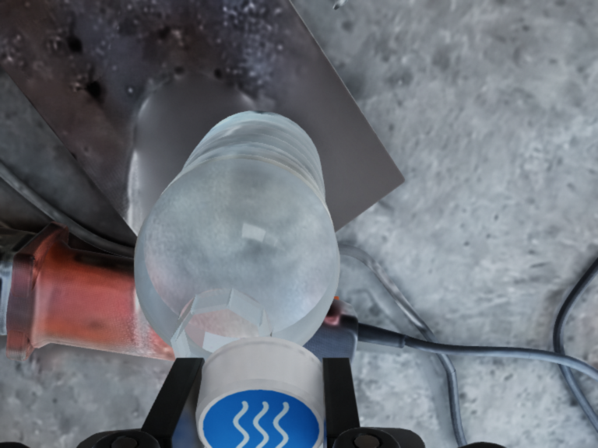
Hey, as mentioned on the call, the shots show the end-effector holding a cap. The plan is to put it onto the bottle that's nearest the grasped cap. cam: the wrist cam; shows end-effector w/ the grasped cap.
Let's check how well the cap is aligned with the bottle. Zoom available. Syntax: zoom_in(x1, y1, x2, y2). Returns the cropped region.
zoom_in(70, 128, 390, 448)
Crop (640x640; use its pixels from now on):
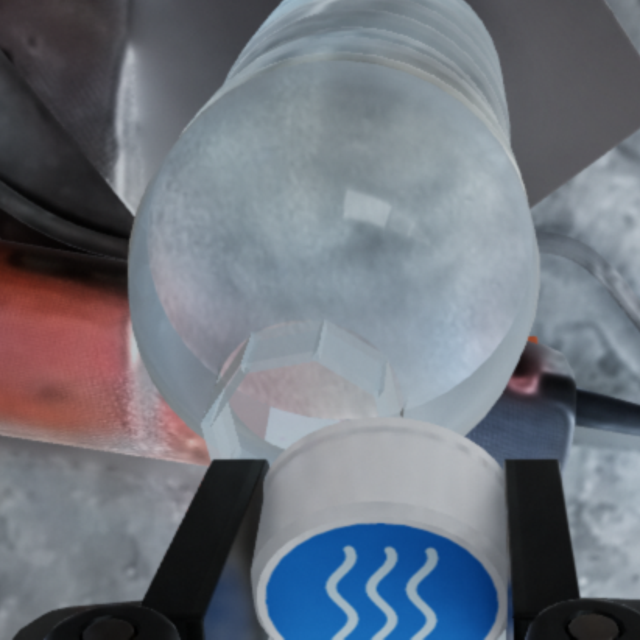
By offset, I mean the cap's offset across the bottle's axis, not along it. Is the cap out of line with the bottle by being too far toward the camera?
No
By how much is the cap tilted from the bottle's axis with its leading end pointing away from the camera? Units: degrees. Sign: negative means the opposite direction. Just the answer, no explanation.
-15
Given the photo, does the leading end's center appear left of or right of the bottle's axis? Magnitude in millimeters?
right, 12.2 mm
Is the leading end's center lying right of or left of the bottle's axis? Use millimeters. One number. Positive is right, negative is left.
12.2
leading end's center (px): (387, 512)
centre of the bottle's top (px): (300, 441)
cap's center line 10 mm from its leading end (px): (382, 576)
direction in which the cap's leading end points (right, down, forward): [0.01, -0.54, 0.84]
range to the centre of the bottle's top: 17.4 cm
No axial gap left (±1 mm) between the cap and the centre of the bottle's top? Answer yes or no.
no
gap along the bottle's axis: 11.4 mm
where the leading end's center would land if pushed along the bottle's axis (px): (391, 465)
